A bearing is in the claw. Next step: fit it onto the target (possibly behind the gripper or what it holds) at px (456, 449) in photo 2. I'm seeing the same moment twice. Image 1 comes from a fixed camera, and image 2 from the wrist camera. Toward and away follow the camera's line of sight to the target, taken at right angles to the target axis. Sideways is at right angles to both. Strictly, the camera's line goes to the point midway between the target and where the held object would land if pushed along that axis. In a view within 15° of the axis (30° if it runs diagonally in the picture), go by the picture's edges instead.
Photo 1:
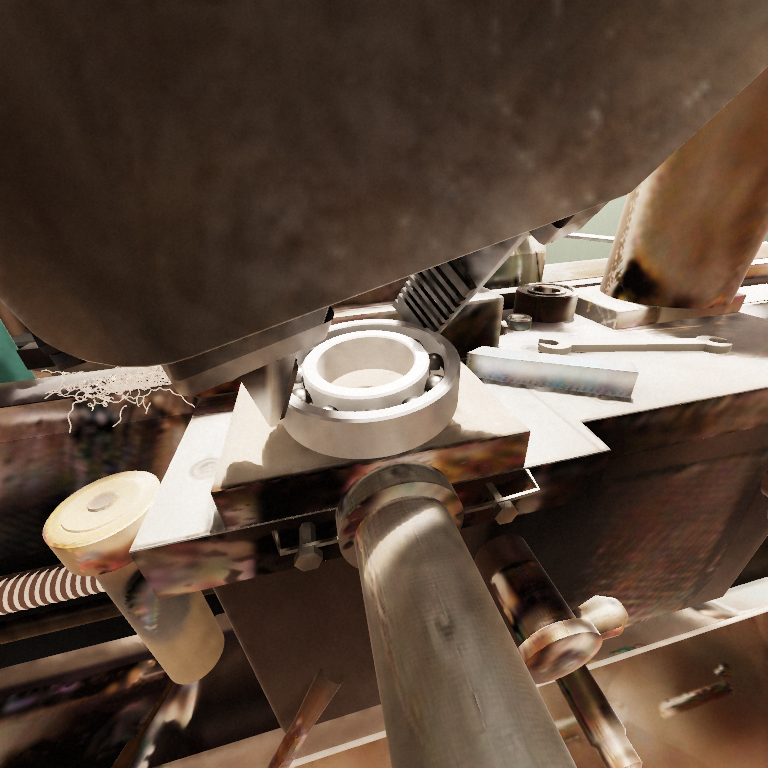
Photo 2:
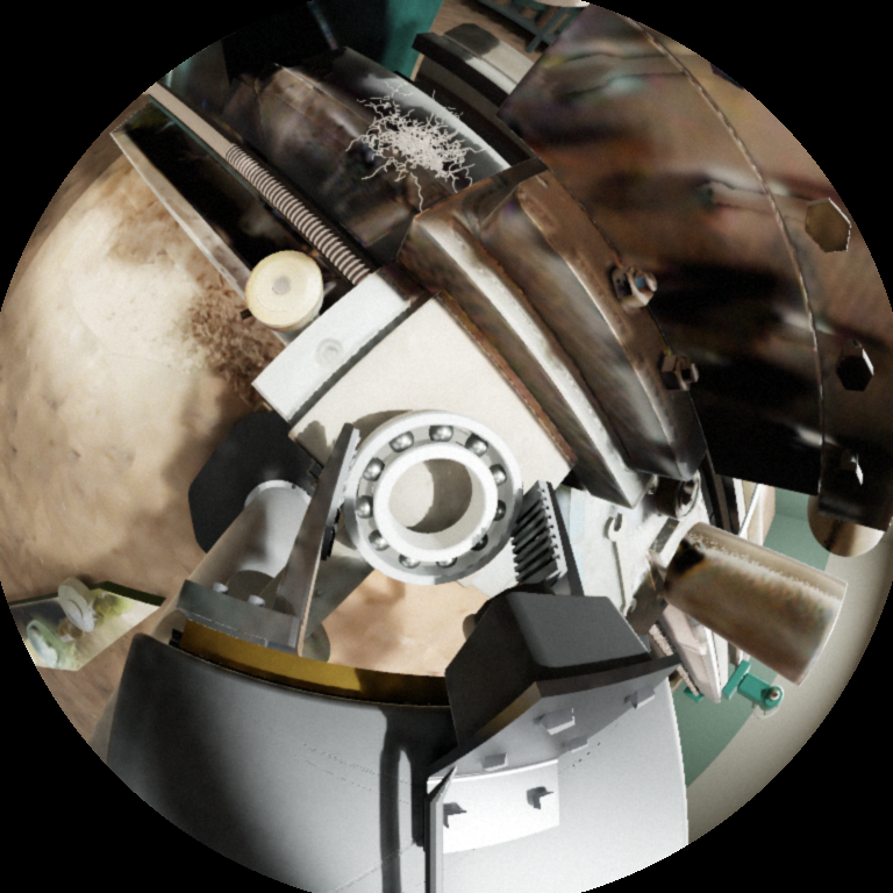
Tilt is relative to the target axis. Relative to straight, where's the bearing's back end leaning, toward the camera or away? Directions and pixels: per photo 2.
It's leaning toward the camera.
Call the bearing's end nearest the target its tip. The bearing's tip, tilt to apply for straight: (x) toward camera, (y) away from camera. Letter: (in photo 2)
x
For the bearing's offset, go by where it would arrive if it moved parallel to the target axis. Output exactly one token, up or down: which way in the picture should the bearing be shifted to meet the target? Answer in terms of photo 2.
up
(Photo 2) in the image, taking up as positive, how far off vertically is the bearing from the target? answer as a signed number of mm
-22.3 mm
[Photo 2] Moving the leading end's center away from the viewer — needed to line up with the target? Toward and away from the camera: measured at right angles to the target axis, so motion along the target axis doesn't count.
Yes
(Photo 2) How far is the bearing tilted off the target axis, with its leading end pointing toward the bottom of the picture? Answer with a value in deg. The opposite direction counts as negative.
-5
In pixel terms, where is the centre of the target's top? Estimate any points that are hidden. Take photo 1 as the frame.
(361, 393)
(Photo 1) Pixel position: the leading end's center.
(369, 394)
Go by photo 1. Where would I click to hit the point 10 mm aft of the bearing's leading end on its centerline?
(366, 374)
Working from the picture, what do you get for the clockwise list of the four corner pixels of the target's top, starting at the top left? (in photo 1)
(243, 368), (442, 341), (533, 430), (207, 493)
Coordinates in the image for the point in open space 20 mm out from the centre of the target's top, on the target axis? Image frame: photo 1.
(357, 355)
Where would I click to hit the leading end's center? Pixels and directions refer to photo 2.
(429, 493)
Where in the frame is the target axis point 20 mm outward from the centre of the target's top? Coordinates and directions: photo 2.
(473, 456)
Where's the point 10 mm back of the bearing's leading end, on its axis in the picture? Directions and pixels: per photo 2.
(434, 501)
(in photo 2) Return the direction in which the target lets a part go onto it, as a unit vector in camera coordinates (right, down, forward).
[-0.32, -0.12, 0.94]
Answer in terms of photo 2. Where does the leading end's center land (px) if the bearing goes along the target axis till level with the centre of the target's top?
(422, 486)
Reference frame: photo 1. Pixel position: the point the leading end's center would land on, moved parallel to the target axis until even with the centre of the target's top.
(371, 420)
